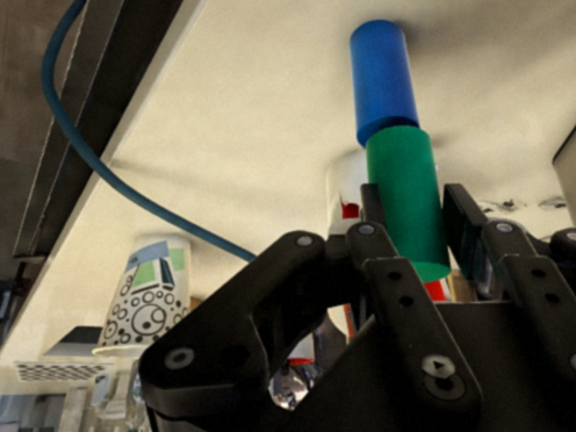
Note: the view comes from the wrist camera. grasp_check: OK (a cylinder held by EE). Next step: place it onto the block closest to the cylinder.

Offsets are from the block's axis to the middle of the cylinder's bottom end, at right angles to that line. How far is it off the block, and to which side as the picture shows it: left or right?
3.8 mm to the right
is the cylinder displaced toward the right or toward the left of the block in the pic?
toward the right
